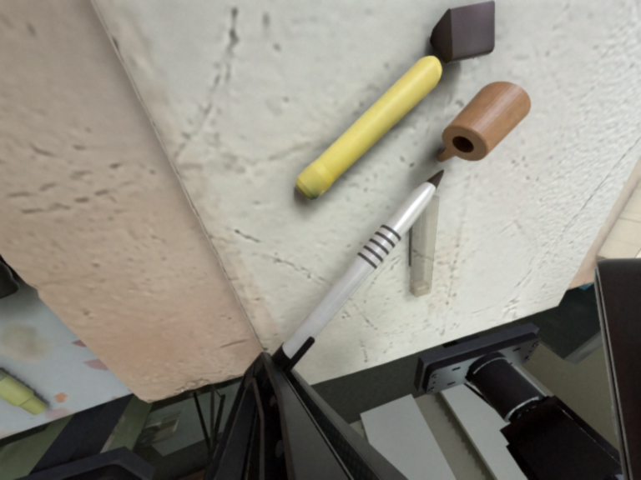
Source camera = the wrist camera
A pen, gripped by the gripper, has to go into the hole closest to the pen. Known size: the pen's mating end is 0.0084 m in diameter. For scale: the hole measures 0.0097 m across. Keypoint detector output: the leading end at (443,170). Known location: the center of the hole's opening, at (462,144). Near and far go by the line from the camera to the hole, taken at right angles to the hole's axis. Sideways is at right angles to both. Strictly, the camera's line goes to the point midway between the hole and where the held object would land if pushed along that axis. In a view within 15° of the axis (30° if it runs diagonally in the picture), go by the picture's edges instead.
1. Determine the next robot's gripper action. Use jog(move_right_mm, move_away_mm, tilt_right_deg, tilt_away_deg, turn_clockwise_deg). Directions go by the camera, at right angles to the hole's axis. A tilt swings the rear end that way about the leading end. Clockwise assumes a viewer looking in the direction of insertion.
jog(-1.6, -0.2, -3, 11, 0)
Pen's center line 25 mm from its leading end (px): (407,212)
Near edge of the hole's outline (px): (467,139)
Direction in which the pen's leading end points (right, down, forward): [0.65, -0.76, 0.00]
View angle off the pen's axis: 56°
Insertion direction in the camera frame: [0.65, -0.74, -0.20]
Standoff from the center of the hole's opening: 12.4 mm
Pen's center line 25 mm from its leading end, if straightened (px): (402,212)
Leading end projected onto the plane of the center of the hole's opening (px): (465,147)
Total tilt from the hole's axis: 11°
